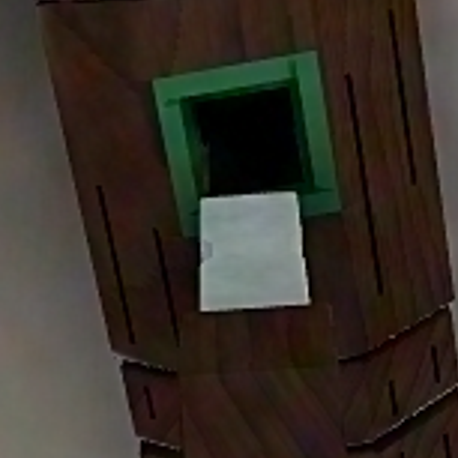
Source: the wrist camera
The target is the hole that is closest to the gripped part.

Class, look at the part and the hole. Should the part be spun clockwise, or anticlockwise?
anticlockwise

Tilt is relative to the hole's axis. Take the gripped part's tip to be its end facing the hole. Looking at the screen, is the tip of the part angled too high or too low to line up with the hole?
Too high

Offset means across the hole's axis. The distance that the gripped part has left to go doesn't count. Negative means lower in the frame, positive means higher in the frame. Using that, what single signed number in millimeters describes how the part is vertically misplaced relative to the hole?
-9 mm

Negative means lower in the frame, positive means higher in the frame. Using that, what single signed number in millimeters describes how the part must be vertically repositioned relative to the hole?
+9 mm

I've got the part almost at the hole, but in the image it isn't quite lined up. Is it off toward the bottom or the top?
bottom
